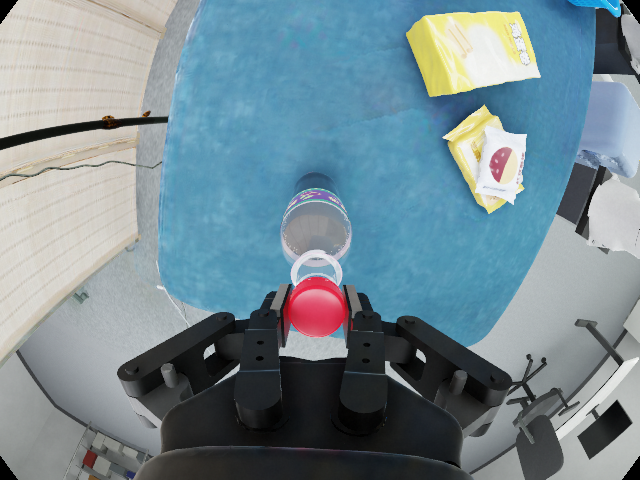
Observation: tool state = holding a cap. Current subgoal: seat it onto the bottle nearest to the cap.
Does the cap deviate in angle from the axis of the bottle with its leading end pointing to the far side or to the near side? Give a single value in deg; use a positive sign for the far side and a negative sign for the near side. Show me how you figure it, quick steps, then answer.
If it were straight, the cap would be seen about 38° from end-on
It's seen about 20° from end-on
Its back end leans 38 - 20 = 18° to the near side, so its leading end points to the far side
Final answer: 18
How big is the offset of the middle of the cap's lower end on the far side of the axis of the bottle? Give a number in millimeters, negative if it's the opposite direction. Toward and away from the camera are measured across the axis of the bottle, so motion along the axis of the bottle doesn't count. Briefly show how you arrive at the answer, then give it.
Leading end at (316, 302), bottle at (316, 290)
Gap along the axis ≈ 7.3 mm
Pushed straight on, it lands at (316, 294)
Its miss has a component of 4.3 px to the far side
Scale that way ≈ 1.36 px/mm
Offset = 4.3 / 1.36 = 3.2 mm
Final answer: 3.2
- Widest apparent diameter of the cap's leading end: 53 px
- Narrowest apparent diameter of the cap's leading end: 49 px
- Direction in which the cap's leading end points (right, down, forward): [-0.01, -0.12, 0.99]
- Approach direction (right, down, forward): [-0.02, -0.42, 0.91]
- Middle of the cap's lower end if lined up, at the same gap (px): (316, 298)
